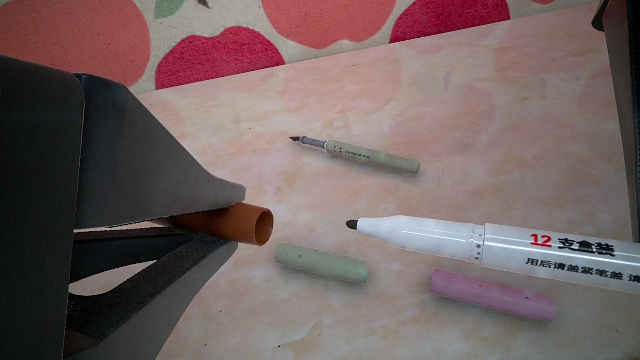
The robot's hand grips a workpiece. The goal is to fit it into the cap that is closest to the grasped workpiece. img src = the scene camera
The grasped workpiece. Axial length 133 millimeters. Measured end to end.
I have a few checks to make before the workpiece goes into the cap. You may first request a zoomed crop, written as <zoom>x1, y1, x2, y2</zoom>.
<zoom>220, 50, 530, 360</zoom>
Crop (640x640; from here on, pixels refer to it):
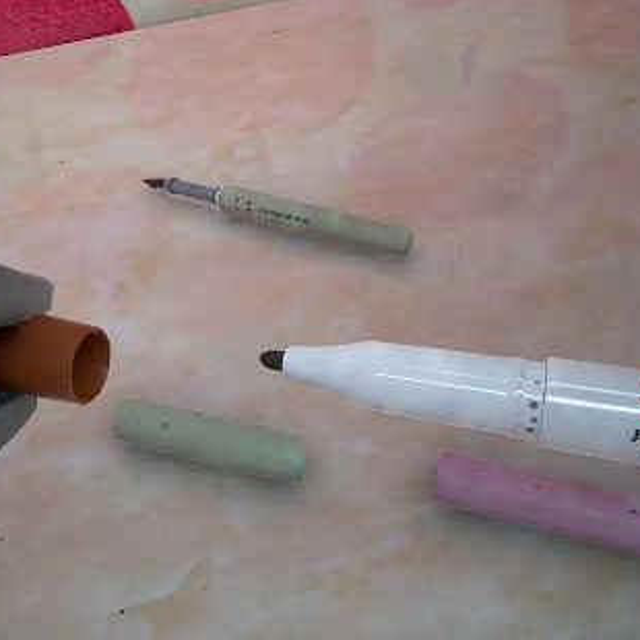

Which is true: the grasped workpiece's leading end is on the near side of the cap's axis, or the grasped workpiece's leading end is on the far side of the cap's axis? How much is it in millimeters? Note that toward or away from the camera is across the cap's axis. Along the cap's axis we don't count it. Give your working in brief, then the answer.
Leading end at (259, 357), cap at (91, 366)
Gap along the axis ≈ 23.3 mm
Pushed straight in, it lands at (100, 327)
Its miss has a component of 0.8 px to the far side
Scale that way ≈ 3.72 px/mm
Offset = 0.8 / 3.72 = 0.2 mm
Answer: Far side, 0.2 mm

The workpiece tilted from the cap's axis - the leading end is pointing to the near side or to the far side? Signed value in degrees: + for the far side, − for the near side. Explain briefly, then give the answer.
If it were straight, the workpiece would be seen about 71° from end-on
It's seen about 74° from end-on
Its rear end leans 74 - 71 = 3° to the far side, so its leading end points to the near side
Answer: -3

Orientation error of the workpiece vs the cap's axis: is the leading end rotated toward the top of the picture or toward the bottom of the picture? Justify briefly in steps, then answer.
Leading end at (259, 357)
30 mm back along its center line: (514, 396)
If it were straight, that would be at (513, 405)
The difference has a component of 8.9 px toward the top of the picture
At about 9.01 px/mm, that's 8.9 / 9.01 = 1.0 mm
Its rear end leans asin(1.0 / 30) = 2° that way, so its leading end points toward the bottom of the picture
Answer: Down

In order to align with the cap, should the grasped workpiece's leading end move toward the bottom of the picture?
Yes

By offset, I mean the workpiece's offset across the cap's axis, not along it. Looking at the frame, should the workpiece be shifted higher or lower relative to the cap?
Lower
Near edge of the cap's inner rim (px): (72, 363)
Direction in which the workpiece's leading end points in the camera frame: [-0.93, -0.11, 0.34]
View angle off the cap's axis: 60°
